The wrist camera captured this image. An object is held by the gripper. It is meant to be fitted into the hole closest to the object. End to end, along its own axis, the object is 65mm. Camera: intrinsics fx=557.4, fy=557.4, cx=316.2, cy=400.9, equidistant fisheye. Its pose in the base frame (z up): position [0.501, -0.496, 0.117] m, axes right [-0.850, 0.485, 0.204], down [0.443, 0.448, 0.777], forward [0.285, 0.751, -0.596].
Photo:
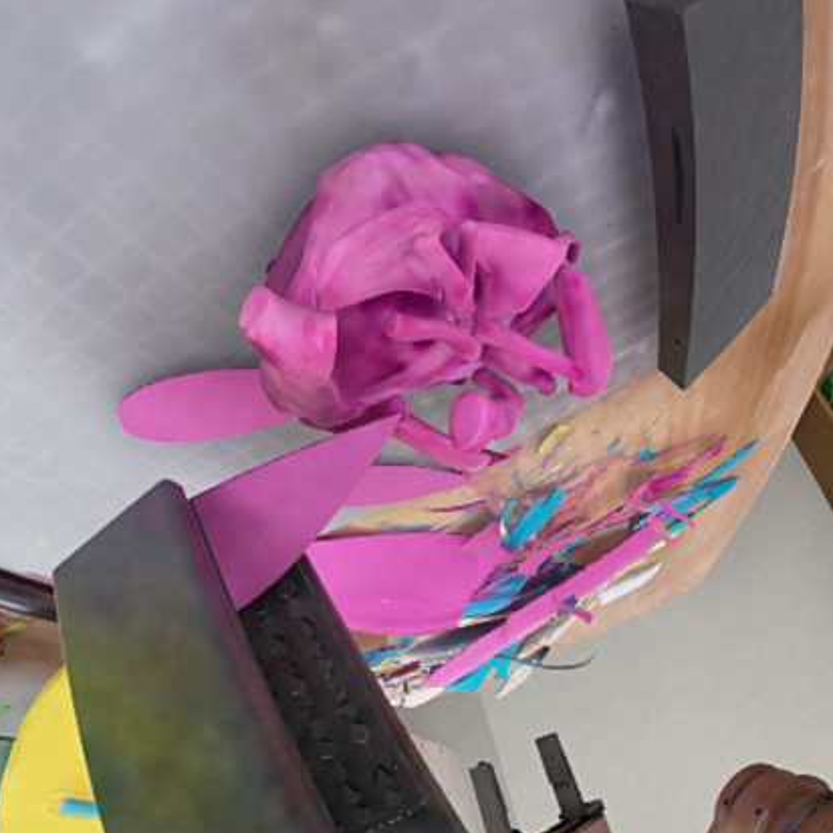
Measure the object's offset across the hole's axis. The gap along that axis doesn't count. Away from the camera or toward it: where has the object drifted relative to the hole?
Toward it
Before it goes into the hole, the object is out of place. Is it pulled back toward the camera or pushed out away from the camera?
Pulled back
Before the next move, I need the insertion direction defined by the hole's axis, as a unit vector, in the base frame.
[-0.96, 0.00, -0.26]
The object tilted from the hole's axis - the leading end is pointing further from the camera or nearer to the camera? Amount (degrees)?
Nearer, 1°
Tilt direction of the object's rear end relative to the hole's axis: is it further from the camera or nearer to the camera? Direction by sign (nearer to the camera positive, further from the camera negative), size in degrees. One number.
-1
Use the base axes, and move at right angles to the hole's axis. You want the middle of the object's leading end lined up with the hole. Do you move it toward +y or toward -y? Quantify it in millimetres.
+y, 4.4 mm
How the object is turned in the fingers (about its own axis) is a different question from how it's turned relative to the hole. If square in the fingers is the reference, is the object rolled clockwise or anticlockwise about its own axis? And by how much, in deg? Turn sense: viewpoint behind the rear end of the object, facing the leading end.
Anticlockwise, 14°
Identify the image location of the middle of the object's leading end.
(402, 411)
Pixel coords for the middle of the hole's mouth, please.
(678, 176)
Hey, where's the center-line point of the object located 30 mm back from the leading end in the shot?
(249, 531)
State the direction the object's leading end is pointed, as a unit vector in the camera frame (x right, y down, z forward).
[0.77, -0.63, -0.14]
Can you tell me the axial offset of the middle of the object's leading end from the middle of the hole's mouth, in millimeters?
65.2 mm
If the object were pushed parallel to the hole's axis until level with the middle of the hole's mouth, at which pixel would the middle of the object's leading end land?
(689, 164)
